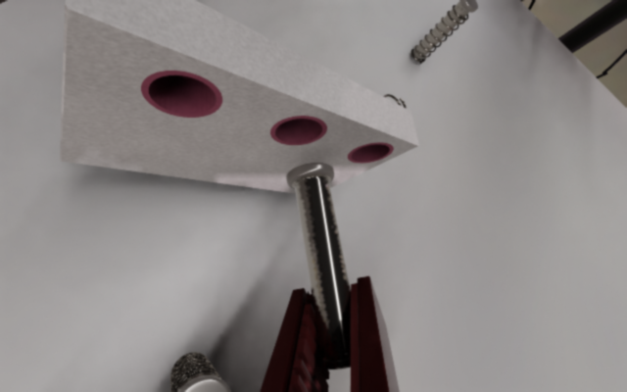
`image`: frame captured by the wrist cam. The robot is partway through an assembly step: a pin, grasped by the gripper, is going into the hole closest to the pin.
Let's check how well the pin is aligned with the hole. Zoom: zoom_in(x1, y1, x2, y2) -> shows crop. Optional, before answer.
zoom_in(170, 22, 540, 392)
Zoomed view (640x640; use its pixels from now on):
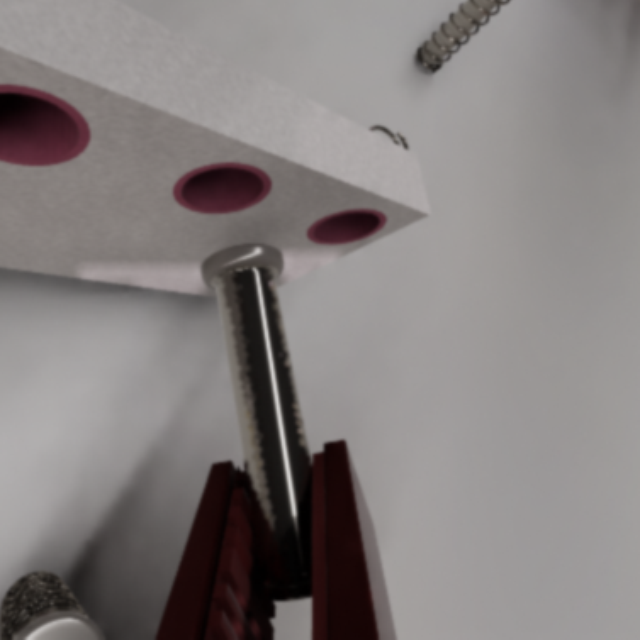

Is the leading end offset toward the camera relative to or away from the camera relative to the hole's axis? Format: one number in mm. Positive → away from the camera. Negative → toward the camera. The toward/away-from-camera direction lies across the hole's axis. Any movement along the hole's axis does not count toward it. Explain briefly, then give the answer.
Leading end at (241, 260), hole at (222, 190)
Gap along the axis ≈ 16.2 mm
Pushed straight in, it lands at (232, 189)
Its miss has a component of 0.4 px toward the camera
Scale that way ≈ 2.43 px/mm
Offset = 0.4 / 2.43 = 0.2 mm
Answer: -0.2

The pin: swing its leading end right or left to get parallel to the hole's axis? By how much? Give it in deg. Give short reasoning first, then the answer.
Leading end at (241, 260)
50 mm back along its center line: (289, 528)
If it were straight, that would be at (273, 530)
The difference has a component of 16.5 px right
At about 5.87 px/mm, that's 16.5 / 5.87 = 2.8 mm
Its rear end leans asin(2.8 / 50) = 3° that way, so its leading end points left
Answer: right, 3°

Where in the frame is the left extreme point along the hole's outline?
(181, 195)

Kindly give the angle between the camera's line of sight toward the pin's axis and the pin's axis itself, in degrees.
67°
